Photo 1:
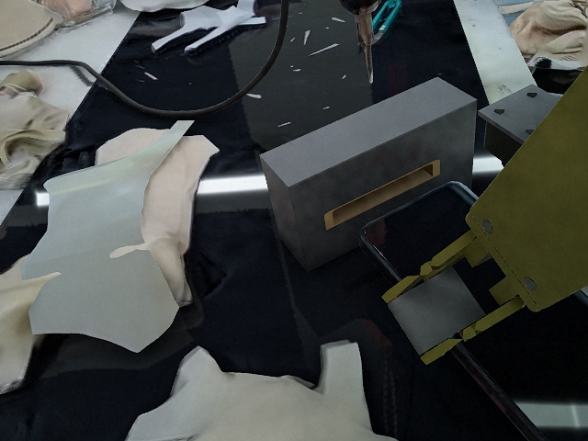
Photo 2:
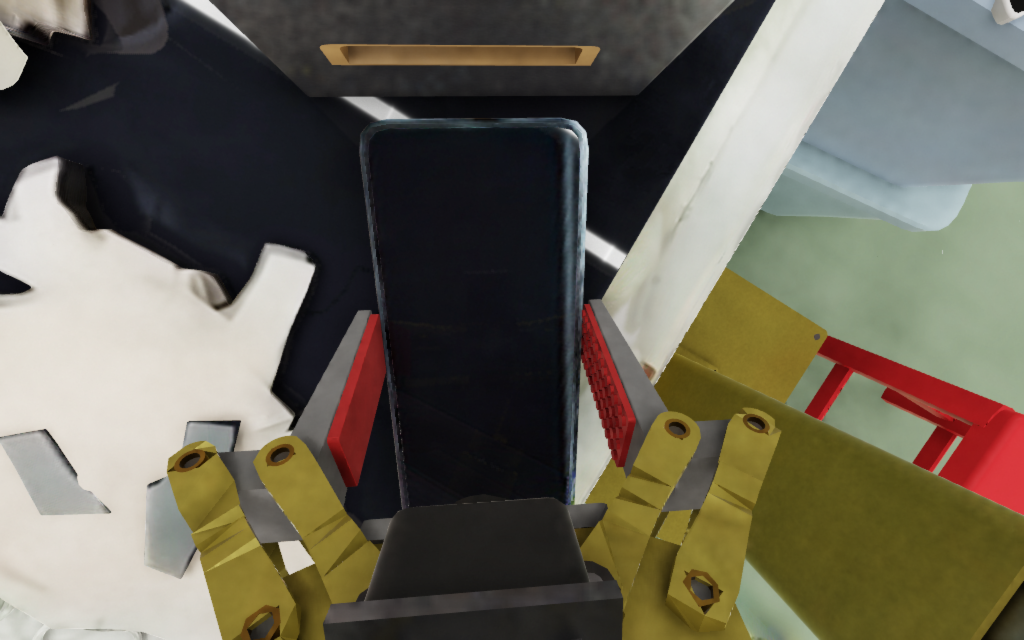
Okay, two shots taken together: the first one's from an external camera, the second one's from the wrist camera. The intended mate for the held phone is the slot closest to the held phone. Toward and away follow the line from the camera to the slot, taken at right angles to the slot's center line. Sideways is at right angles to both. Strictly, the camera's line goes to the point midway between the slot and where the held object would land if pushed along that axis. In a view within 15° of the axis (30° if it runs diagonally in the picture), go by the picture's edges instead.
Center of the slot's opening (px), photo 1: [384, 193]
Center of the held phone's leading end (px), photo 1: [405, 208]
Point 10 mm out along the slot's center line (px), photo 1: [393, 201]
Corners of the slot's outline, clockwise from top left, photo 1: [331, 211], [432, 162], [432, 176], [334, 225]
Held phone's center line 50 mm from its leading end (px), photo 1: [457, 260]
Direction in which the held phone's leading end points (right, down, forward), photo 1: [-0.47, -0.61, 0.64]
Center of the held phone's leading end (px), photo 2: [474, 120]
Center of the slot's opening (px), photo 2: [464, 55]
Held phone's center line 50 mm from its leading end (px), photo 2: [480, 267]
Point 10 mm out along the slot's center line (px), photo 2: [466, 88]
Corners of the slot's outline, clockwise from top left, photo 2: [337, 45], [584, 47], [575, 64], [349, 64]
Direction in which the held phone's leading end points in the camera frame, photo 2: [-0.03, -0.97, -0.24]
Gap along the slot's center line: 20 mm
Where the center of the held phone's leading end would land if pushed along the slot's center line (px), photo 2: [470, 55]
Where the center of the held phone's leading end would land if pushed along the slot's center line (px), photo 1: [386, 191]
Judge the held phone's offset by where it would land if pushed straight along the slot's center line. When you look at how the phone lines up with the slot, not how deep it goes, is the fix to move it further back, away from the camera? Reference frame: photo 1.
No
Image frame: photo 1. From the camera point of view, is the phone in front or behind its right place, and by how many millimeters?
Behind, 1 mm
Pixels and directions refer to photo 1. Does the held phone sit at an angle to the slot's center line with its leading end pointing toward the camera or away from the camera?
Toward
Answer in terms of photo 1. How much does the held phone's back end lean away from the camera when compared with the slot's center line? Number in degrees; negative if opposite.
4
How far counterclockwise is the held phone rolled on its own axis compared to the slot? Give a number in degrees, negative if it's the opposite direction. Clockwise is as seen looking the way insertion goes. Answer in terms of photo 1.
2
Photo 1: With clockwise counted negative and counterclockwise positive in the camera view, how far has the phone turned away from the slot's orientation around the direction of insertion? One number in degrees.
+2°
